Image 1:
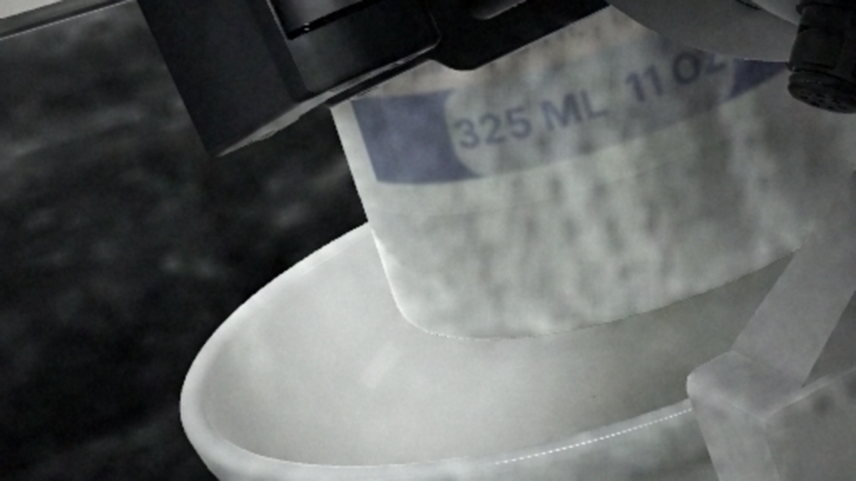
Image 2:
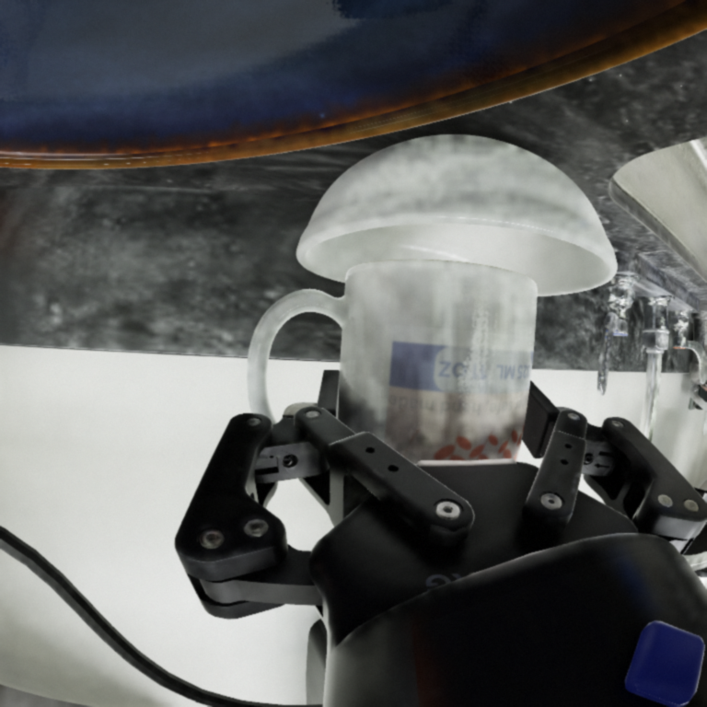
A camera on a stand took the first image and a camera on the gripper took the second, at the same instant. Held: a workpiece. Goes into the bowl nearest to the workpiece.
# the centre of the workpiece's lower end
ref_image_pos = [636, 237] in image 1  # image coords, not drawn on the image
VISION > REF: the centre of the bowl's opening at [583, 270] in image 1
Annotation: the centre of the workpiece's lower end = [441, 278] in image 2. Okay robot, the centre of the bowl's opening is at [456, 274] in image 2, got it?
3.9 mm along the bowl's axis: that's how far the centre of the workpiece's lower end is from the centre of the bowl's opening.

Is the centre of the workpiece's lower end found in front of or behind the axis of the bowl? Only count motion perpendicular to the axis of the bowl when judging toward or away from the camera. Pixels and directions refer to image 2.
in front
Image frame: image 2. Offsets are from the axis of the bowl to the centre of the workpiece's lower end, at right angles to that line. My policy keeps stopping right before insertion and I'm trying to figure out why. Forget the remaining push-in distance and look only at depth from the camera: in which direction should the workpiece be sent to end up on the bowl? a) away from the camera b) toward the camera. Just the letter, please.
a
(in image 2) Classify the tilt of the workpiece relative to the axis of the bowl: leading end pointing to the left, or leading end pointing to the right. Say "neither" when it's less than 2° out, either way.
neither
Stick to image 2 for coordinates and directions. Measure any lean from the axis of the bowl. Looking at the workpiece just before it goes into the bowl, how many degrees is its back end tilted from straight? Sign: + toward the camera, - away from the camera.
-2°
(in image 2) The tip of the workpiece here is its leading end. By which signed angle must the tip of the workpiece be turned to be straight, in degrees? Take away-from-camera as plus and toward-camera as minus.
+2°
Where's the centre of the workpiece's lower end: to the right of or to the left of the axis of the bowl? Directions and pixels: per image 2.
left
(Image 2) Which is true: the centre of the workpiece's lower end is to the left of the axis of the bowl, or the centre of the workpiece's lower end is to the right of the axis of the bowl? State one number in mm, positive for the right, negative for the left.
-7
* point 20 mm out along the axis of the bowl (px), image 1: [548, 160]
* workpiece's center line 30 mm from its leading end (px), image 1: [583, 68]
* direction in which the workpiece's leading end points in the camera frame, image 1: [0.30, 0.91, 0.28]
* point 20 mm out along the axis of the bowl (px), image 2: [455, 318]
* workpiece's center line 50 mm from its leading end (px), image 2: [432, 394]
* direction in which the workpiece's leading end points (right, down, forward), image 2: [0.07, -1.00, -0.07]
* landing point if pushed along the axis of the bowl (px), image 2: [442, 269]
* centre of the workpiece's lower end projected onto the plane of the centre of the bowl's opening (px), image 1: [643, 258]
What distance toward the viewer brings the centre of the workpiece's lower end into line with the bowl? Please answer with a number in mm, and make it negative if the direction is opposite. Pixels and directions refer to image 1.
-3
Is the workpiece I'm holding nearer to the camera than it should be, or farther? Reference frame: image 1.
It's nearer than it should be.
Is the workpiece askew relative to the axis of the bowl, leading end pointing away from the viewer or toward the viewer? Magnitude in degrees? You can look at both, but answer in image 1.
toward, 2°
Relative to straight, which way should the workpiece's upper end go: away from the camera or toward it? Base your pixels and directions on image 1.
Its upper end should go toward the camera.
